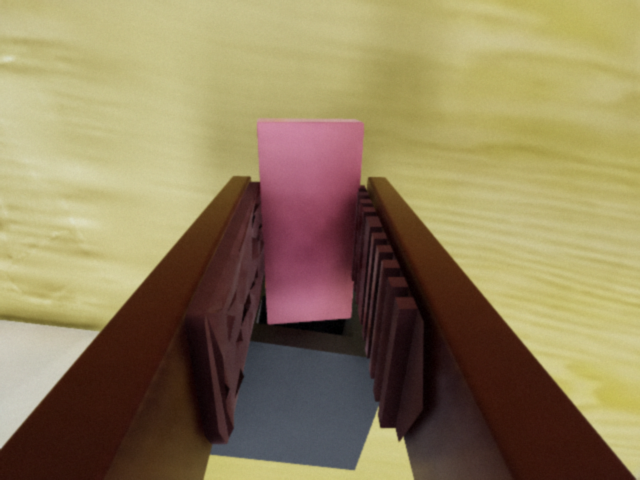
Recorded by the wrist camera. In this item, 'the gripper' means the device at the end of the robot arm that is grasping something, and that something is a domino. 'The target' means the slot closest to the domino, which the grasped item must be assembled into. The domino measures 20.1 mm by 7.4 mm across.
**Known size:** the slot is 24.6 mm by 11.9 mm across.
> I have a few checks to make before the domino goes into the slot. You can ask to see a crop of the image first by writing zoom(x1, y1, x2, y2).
zoom(130, 0, 520, 390)
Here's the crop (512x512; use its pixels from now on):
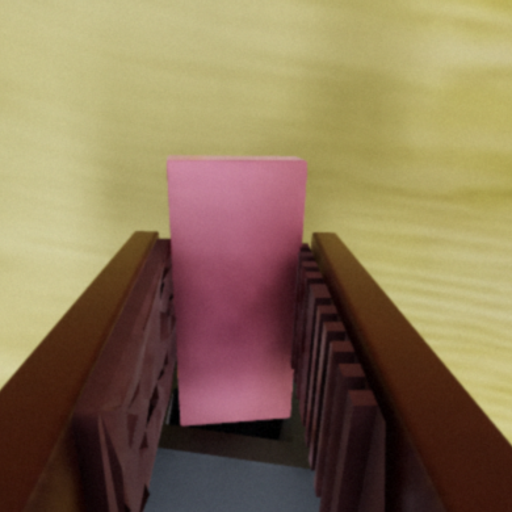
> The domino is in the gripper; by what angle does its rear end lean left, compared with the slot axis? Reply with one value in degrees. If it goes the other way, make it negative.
10
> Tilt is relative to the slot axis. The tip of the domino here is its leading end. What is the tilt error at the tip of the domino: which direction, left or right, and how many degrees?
Right, 10°
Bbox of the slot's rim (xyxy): [165, 388, 293, 442]
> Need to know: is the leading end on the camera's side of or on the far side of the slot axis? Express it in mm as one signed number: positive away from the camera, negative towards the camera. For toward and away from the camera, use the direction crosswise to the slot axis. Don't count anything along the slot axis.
-4.6
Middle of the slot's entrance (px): (230, 414)
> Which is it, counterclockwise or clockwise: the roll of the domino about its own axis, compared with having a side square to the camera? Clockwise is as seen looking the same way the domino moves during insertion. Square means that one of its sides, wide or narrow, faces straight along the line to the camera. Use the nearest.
Counterclockwise
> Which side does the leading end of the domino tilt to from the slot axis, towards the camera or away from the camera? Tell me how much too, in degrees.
Away, 1°
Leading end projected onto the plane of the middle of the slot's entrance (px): (230, 428)
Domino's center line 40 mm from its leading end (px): (235, 193)
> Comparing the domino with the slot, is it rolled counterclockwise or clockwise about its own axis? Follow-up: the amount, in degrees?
Counterclockwise, 8°
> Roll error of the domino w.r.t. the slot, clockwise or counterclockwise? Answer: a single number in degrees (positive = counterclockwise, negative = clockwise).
8
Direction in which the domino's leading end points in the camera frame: [-0.02, 0.91, 0.41]
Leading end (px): (234, 410)
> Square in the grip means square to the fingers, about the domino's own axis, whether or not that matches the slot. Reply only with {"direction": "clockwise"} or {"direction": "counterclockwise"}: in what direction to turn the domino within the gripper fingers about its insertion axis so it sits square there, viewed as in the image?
{"direction": "clockwise"}
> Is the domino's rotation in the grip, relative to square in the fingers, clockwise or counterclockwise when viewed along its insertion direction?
Counterclockwise
